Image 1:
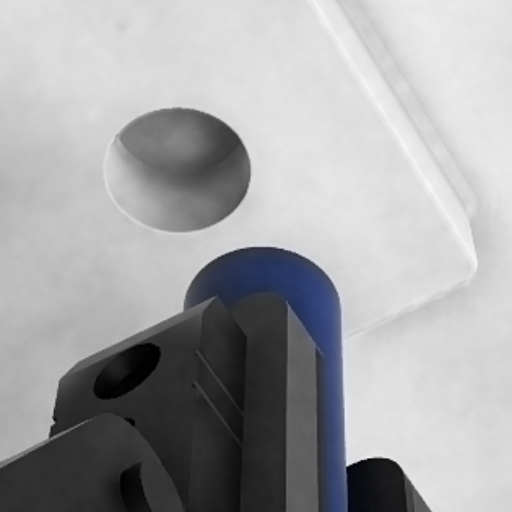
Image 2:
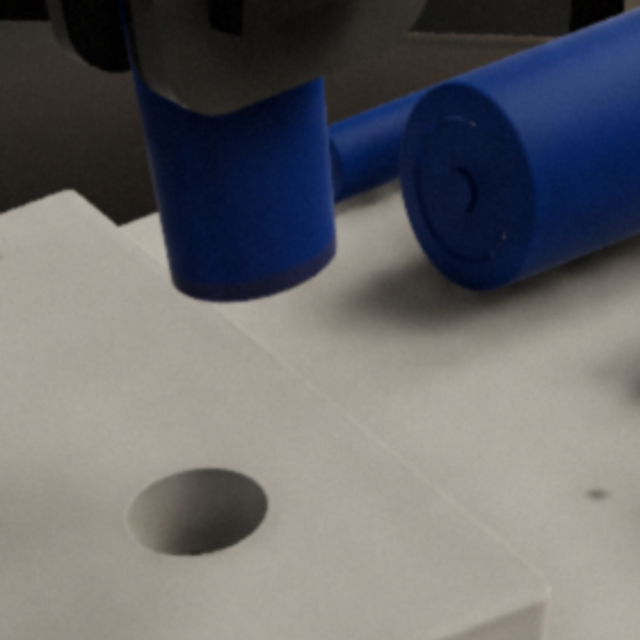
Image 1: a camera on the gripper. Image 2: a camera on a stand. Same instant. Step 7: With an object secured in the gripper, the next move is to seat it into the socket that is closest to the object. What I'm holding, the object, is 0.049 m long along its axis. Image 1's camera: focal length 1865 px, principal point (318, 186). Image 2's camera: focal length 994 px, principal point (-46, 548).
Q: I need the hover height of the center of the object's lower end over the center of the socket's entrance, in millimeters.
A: 30.1
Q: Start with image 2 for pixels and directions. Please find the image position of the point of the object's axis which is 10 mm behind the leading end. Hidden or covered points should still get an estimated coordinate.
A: (239, 169)
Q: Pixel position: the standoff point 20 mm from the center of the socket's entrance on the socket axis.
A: (171, 368)
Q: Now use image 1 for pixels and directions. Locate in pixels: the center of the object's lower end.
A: (262, 309)
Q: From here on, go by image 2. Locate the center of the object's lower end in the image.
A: (252, 265)
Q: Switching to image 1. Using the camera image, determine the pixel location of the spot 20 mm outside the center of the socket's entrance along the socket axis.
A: (172, 267)
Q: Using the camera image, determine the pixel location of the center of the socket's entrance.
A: (177, 171)
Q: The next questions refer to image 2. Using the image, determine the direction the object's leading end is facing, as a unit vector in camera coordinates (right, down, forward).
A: [0.30, 0.75, 0.58]
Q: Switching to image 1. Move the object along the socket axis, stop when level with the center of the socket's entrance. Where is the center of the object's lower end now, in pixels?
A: (259, 160)
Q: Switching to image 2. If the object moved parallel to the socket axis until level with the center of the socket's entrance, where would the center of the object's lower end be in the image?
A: (276, 497)
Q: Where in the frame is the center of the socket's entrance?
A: (194, 509)
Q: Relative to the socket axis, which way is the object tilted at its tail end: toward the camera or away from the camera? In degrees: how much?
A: 0 degrees
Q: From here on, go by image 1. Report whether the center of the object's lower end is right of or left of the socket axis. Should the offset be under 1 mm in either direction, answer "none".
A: Right
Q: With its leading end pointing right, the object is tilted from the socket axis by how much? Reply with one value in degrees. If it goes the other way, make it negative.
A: 2
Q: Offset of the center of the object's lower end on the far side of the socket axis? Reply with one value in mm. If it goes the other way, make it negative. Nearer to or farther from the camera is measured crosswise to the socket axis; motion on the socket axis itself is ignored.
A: -1.8
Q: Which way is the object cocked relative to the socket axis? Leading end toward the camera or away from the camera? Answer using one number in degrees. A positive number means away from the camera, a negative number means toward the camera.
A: 0
